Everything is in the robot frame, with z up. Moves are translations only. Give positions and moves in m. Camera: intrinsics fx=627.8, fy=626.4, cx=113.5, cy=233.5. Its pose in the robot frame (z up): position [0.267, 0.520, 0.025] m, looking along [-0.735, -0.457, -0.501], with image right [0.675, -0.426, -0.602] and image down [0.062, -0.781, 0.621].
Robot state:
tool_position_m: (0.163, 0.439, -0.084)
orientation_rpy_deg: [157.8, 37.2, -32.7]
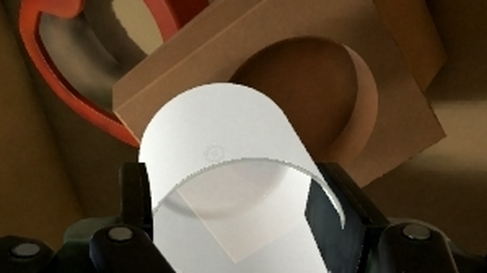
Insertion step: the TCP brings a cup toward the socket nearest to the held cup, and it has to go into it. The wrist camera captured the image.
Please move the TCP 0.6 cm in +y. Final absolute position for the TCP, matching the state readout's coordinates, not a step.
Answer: (0.163, 0.445, -0.084)
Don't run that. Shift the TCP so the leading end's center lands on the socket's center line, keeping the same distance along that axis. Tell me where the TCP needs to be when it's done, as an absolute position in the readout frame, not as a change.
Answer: (0.182, 0.437, -0.101)
